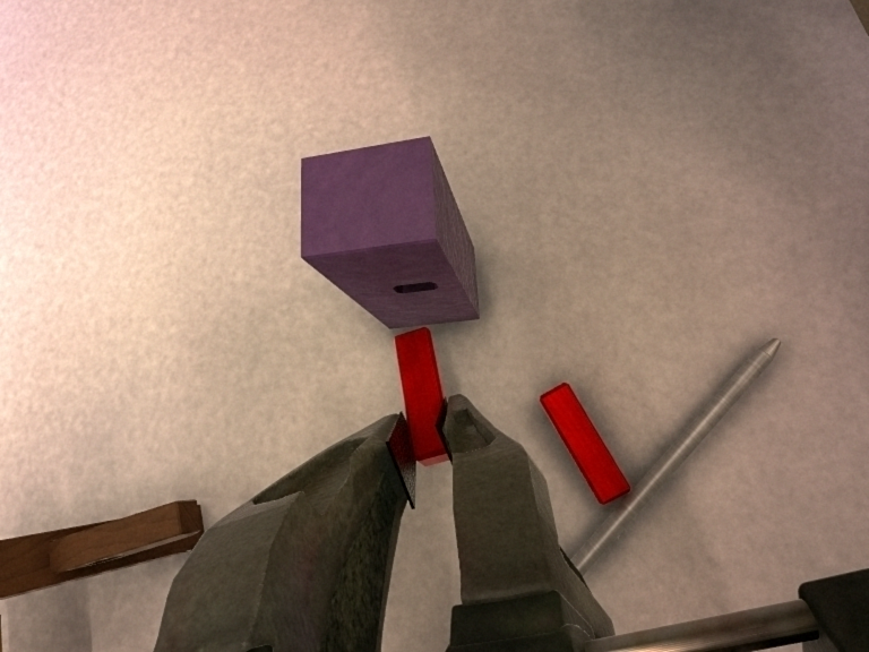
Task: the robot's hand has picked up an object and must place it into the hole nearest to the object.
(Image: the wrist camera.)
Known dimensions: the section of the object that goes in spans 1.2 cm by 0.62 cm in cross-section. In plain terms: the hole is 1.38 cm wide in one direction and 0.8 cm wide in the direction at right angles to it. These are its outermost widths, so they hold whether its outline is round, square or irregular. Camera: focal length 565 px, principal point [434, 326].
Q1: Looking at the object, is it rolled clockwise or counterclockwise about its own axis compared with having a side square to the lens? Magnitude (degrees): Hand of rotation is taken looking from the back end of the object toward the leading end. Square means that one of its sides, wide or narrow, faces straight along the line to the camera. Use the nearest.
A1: 12 deg counterclockwise

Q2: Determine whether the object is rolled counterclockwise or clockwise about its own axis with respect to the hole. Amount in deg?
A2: 2 deg counterclockwise

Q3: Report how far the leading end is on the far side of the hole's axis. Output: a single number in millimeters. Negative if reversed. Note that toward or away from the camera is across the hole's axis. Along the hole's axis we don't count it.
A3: 7

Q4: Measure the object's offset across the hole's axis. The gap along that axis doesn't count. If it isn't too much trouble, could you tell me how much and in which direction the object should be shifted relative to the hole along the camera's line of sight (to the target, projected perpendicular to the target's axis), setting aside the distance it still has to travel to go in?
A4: 7 mm toward the camera

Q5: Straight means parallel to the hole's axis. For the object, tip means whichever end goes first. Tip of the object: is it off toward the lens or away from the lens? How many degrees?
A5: Away from the lens, 14°

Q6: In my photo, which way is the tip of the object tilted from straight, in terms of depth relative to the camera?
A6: Away from the camera

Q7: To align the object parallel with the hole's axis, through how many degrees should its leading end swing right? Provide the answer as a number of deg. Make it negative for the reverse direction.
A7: 8
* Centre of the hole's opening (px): [415, 287]
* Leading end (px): [411, 332]
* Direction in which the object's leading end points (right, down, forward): [-0.19, -0.86, 0.46]

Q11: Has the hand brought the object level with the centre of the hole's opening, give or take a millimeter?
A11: No
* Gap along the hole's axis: 12 mm
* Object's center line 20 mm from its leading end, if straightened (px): [414, 394]
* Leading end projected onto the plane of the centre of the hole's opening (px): [409, 295]
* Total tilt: 16 deg
